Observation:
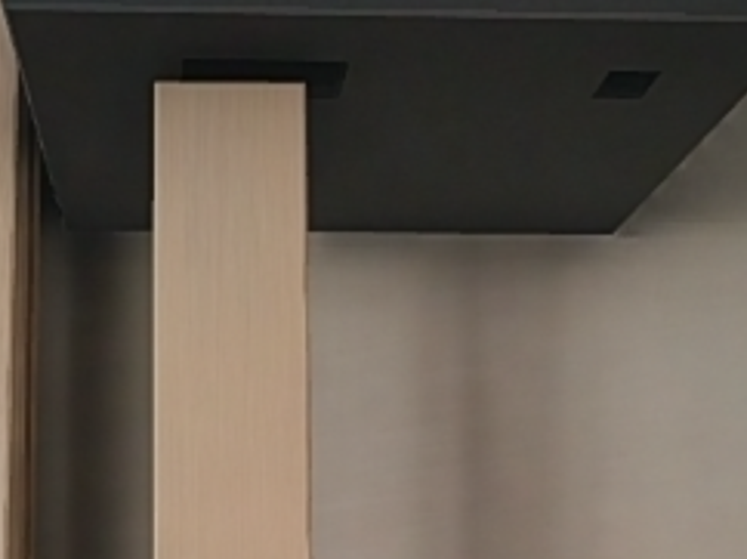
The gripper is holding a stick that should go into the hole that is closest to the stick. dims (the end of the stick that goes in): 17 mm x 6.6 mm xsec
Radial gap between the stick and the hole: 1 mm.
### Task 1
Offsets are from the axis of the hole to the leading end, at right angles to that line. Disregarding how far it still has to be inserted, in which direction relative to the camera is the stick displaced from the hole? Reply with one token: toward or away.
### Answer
toward
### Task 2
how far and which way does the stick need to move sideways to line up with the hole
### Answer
4 mm right
